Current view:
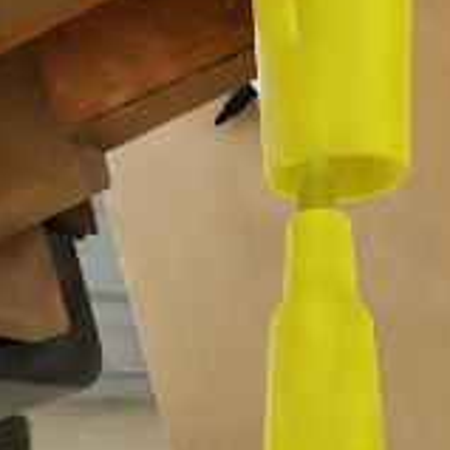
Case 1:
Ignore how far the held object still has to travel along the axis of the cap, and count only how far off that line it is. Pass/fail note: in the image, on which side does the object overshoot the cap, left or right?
Left

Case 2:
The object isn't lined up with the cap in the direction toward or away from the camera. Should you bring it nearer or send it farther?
Farther

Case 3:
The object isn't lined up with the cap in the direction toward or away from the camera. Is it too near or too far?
Too near

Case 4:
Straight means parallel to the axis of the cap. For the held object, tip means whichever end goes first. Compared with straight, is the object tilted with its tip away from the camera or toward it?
It's tilted with its tip away from the camera.

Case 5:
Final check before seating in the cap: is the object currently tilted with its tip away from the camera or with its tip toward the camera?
It is tilted with its tip 13.7° away from the camera.

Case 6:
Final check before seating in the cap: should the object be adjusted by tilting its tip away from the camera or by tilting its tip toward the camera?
It should be adjusted by tilting its tip 13.7° toward the camera.
